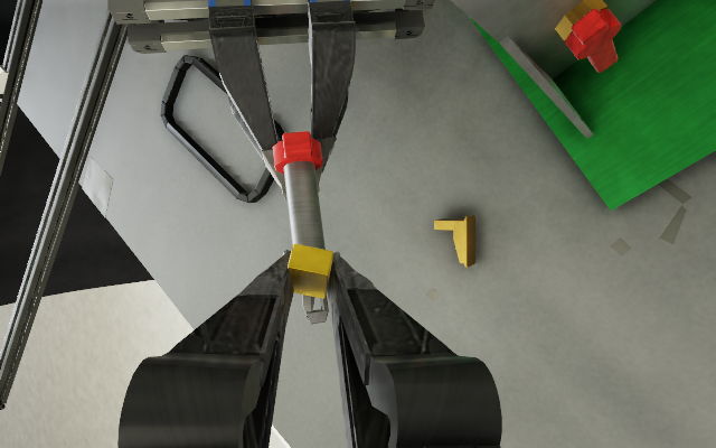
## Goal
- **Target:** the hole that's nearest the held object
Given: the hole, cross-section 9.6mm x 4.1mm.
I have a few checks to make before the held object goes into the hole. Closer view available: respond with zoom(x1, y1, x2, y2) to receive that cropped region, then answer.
zoom(260, 270, 380, 390)
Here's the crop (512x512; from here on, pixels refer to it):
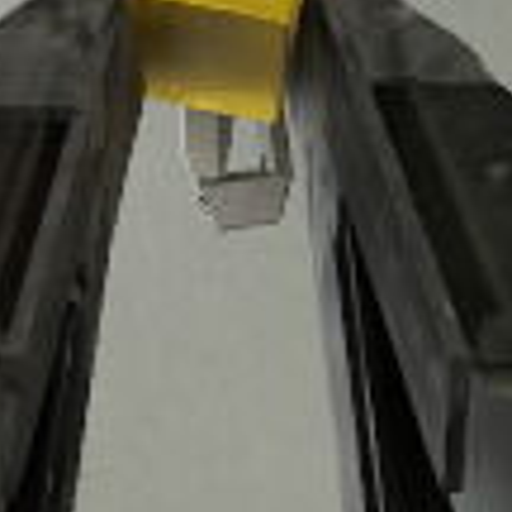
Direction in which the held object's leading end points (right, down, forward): [-0.10, 0.44, 0.89]
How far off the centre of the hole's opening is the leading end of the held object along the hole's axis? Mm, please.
Hard to tell when looking along the axis: about 0 to 14 mm. A look from the side would help.
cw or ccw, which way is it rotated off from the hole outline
cw
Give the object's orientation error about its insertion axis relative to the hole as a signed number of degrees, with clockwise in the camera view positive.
19.4°
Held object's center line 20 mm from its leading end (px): x=211, y=84
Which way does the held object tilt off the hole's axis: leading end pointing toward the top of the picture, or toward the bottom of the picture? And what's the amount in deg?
12.7° down
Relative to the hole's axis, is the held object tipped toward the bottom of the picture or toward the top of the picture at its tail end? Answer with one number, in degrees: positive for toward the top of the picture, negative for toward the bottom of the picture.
12.7
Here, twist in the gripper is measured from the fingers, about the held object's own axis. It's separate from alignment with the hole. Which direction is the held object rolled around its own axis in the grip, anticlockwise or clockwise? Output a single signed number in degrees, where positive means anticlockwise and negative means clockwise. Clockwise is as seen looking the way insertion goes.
-11.2
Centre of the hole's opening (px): x=236, y=117
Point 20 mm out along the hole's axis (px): x=241, y=97
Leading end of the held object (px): x=208, y=156
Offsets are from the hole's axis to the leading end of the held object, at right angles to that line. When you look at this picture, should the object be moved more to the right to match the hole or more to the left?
right
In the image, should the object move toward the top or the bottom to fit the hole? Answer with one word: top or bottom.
top
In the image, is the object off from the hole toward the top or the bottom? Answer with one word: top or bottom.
bottom
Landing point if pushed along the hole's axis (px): x=208, y=158
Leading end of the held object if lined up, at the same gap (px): x=237, y=113
